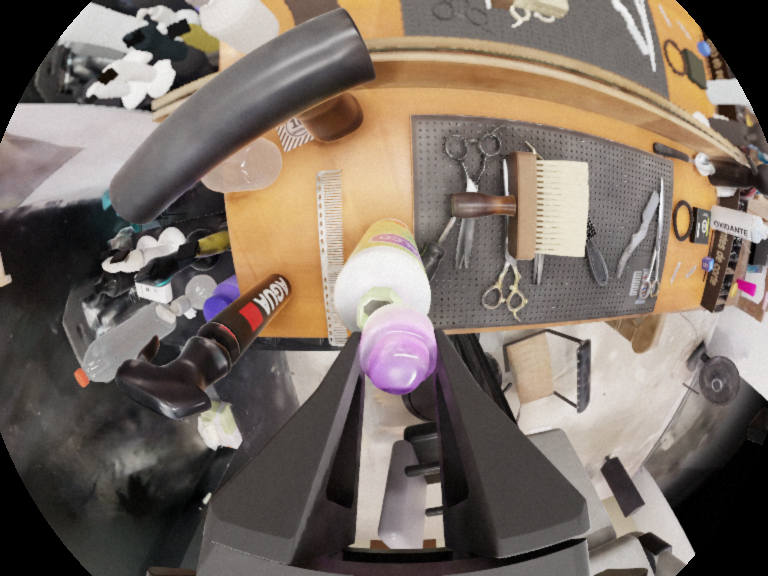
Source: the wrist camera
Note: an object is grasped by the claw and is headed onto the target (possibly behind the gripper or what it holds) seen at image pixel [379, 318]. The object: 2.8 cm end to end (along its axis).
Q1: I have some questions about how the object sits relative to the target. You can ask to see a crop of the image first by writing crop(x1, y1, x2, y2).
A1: crop(340, 260, 490, 410)
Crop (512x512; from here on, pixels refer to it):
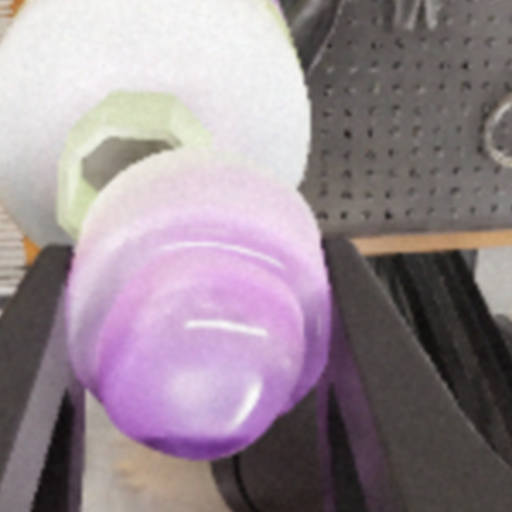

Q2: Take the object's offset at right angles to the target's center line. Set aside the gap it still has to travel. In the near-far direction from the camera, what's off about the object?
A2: It's too near the camera.

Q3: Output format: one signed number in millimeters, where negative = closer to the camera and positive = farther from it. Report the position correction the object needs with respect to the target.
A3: 3.6

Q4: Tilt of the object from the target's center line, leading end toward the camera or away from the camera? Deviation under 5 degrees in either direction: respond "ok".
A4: ok
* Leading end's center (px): [199, 253]
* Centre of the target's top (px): [134, 200]
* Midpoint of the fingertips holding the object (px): [197, 274]
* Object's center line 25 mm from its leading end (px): [196, 384]
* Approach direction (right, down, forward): [0.04, -0.34, 0.94]
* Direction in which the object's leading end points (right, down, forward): [0.06, -0.33, 0.94]
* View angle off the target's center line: 26 degrees
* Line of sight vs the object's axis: 29 degrees
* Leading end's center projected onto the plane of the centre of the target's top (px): [198, 179]
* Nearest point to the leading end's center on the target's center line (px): [124, 276]
